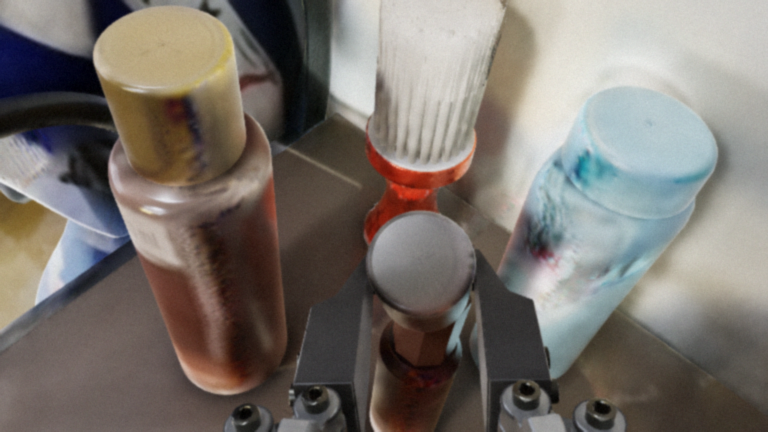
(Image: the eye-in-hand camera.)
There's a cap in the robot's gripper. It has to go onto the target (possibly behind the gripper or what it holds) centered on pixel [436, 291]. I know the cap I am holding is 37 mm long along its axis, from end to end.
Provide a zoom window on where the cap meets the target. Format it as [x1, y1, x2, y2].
[360, 160, 580, 380]
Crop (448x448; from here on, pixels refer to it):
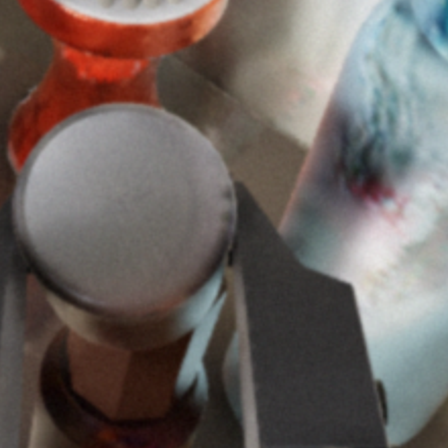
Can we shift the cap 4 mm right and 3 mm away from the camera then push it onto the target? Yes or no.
No. Swing the cap's upper end 4° right and 22° away from the camera, pivoting on its lower end. Then make that move, and guide it straight on.
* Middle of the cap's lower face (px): [130, 259]
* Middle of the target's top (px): [155, 267]
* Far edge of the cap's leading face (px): [150, 172]
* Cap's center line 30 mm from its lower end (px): [121, 215]
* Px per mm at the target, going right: 6.2
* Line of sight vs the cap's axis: 12°
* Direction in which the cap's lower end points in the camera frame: [0.10, 0.31, 0.95]
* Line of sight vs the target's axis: 32°
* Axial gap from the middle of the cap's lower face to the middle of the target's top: 6 mm
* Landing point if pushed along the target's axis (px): [126, 278]
